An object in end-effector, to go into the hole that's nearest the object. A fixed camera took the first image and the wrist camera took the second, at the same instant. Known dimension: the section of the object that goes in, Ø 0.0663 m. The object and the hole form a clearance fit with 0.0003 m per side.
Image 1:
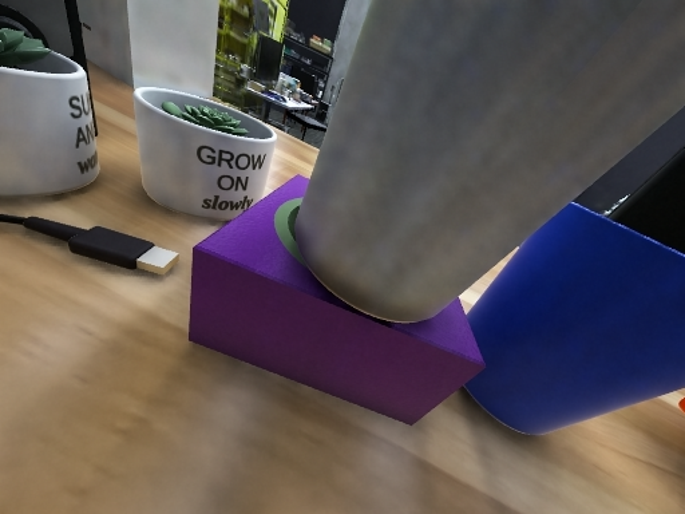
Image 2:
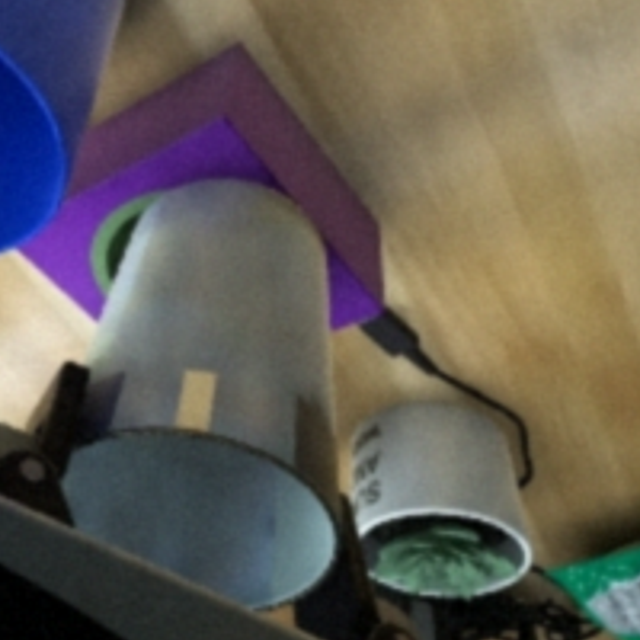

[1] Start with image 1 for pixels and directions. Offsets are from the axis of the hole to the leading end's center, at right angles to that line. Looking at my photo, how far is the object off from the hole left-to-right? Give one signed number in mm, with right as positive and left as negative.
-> +7.9 mm
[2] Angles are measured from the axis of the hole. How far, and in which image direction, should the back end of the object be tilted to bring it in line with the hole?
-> 4° to the left
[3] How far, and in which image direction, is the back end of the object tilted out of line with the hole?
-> 4° to the right
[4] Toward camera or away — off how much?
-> 16.3 mm toward the camera.
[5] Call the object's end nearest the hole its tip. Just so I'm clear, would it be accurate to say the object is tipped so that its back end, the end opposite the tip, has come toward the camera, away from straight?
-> Yes
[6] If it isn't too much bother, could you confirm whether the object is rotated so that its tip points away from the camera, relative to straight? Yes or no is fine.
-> Yes
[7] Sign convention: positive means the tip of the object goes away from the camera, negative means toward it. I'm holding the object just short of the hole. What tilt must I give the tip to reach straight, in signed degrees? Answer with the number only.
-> -3
